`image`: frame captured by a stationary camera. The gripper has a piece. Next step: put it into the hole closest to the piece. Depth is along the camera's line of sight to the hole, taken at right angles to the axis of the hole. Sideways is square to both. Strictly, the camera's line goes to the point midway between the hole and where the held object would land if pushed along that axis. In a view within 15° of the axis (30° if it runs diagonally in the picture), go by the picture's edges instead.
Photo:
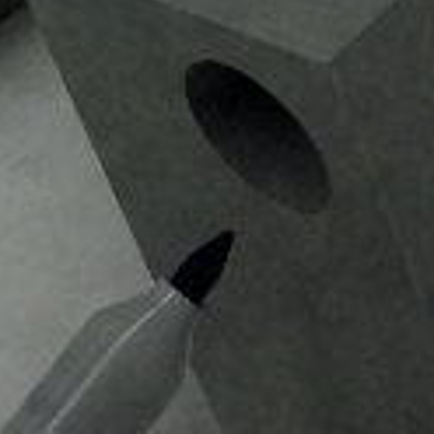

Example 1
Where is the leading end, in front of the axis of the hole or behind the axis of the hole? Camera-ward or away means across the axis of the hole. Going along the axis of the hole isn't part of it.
Behind
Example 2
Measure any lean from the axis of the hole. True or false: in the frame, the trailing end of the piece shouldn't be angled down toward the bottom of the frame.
True
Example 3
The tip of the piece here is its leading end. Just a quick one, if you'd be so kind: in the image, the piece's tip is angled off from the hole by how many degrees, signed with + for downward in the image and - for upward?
-8°
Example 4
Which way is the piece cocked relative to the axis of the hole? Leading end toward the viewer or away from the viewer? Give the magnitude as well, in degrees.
Toward, 32°
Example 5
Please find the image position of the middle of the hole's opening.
(256, 137)
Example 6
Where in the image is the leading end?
(232, 230)
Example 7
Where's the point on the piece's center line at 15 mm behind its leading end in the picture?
(129, 361)
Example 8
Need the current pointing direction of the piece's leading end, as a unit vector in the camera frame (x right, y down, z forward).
[0.61, -0.79, -0.09]
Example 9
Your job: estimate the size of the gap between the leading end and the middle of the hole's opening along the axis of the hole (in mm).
4.4 mm
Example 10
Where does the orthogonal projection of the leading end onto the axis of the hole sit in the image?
(223, 169)
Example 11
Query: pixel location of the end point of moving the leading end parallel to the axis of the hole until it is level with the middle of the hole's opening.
(265, 199)
